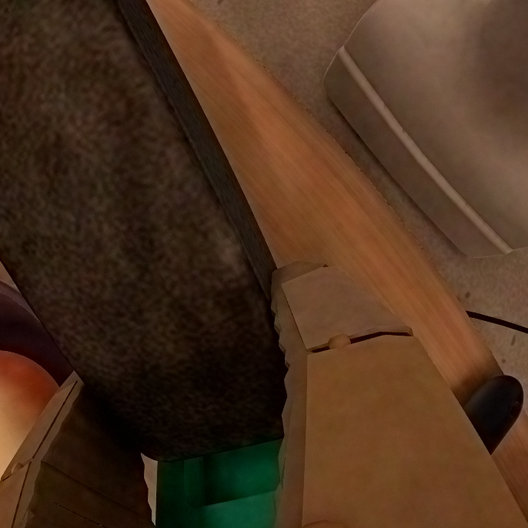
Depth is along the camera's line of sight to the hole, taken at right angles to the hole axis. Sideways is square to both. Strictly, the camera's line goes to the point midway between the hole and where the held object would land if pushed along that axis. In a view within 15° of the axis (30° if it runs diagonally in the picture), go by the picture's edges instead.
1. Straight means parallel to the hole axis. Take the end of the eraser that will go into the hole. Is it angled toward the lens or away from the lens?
Toward the lens
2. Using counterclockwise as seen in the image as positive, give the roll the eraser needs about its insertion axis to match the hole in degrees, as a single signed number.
6.2
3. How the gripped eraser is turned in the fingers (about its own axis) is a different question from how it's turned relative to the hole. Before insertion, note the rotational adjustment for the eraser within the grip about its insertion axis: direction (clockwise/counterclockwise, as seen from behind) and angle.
Counterclockwise, 5.9°
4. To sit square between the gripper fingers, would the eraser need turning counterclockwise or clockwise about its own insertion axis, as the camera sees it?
Counterclockwise
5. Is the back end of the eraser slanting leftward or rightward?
It slants leftward.
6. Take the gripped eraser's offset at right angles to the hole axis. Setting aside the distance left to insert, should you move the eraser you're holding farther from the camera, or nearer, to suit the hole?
Nearer
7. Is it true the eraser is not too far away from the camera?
No
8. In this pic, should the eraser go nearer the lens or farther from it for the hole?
Nearer
